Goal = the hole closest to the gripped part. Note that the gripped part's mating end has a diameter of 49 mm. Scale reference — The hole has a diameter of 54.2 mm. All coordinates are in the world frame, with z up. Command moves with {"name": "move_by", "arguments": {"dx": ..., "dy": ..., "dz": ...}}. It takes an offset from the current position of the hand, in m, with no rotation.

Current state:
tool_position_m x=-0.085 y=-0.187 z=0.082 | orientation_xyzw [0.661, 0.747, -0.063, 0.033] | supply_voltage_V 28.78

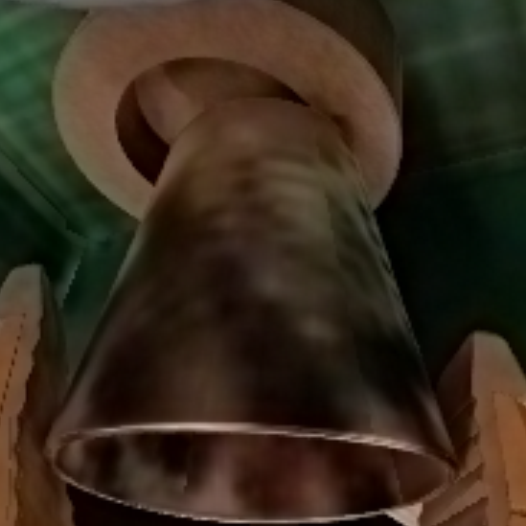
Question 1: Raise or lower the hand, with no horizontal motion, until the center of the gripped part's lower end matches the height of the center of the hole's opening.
{"name": "move_by", "arguments": {"dx": 0.000, "dy": 0.000, "dz": -0.004}}

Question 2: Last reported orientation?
[0.661, 0.747, -0.063, 0.033]
